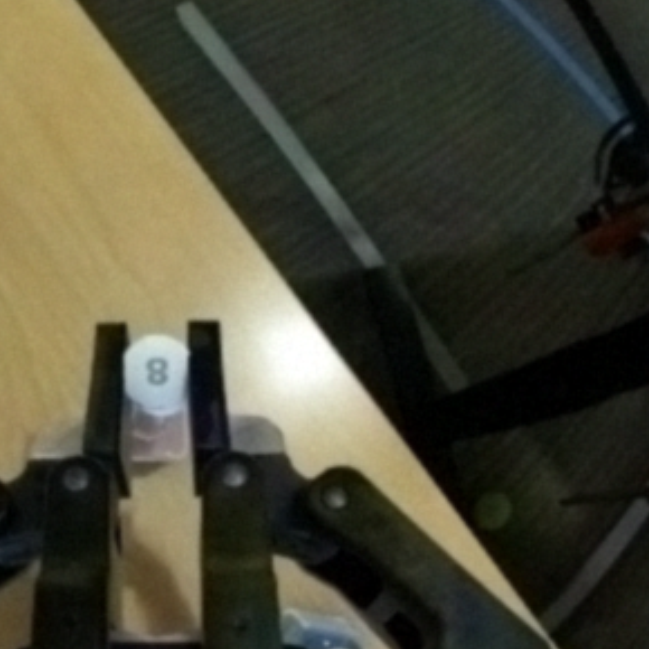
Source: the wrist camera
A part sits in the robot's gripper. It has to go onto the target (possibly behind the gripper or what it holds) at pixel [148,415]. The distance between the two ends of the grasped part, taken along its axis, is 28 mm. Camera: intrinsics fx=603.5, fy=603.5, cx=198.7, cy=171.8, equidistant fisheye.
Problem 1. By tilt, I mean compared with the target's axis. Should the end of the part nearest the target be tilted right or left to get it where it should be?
left

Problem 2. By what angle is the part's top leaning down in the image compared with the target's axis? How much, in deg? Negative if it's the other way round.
2

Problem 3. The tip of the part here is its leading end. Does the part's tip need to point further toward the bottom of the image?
Yes

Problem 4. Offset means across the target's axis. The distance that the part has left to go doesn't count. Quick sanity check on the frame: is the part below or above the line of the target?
Above

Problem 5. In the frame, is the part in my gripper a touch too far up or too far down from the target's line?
up

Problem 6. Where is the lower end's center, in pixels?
(161, 383)

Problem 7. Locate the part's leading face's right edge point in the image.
(195, 383)

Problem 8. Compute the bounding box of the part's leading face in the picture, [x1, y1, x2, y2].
[128, 350, 194, 415]

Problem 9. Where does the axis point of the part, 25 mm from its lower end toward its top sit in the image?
(157, 372)

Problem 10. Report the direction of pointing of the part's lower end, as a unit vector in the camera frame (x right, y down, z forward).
[-0.02, 0.43, 0.90]

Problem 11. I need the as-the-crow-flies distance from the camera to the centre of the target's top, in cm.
18.7 cm

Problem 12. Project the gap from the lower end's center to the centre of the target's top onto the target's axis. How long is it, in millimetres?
Hard to tell when looking along the axis: probably 13 to 33 mm. A look from the side would help.

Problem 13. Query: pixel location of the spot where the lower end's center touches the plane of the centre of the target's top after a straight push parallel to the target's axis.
(159, 393)

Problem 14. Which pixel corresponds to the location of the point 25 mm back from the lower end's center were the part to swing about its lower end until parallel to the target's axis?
(164, 368)

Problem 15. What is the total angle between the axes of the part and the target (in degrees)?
4°
